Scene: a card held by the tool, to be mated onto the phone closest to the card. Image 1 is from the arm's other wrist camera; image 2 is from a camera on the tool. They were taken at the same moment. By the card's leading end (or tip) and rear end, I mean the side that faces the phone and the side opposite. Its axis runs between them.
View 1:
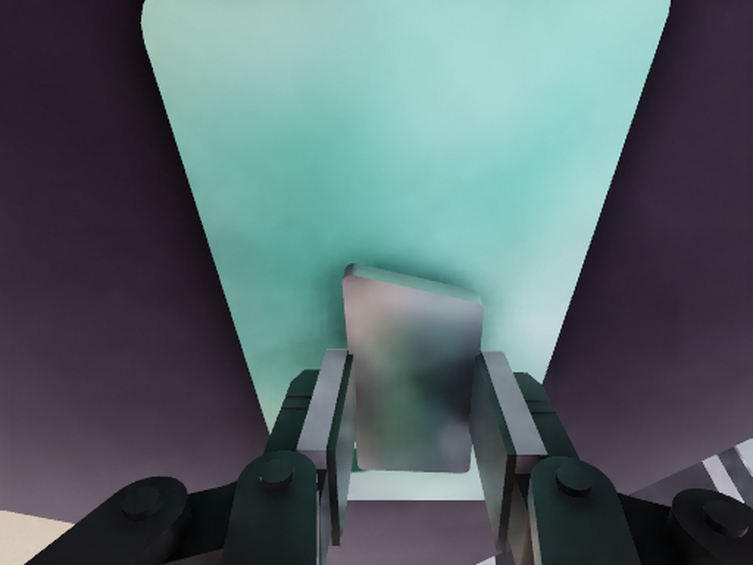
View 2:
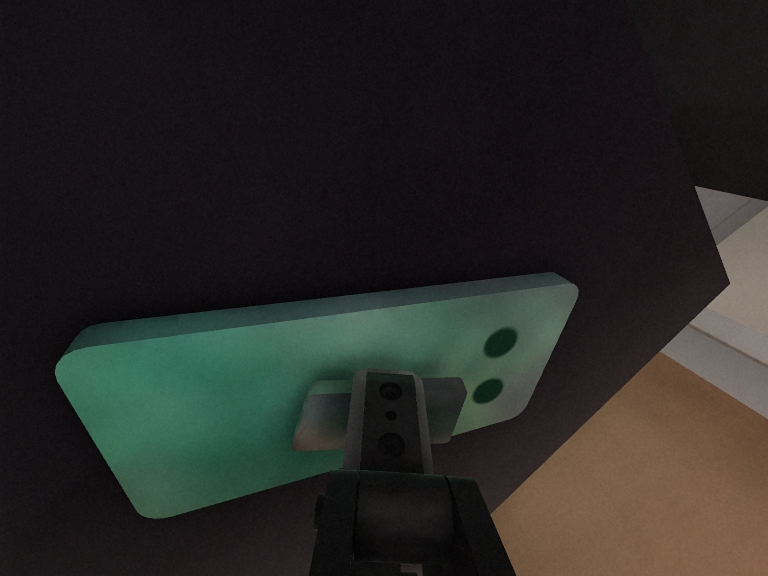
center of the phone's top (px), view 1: (397, 356)
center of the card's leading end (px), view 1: (412, 371)
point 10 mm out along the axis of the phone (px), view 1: (399, 388)
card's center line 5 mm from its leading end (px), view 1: (413, 384)
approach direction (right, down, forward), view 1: [-0.01, -0.67, 0.74]
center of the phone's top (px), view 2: (378, 395)
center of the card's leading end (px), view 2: (375, 408)
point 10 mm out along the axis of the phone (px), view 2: (387, 416)
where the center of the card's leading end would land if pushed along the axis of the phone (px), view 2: (369, 391)
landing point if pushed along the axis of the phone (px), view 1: (410, 346)

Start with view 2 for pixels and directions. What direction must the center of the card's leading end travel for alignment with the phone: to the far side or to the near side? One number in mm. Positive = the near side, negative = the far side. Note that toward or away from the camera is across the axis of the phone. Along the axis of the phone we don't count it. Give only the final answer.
-4.4

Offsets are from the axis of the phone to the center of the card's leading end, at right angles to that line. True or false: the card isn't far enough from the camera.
True

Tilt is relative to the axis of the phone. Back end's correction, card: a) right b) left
a

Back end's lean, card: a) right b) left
b
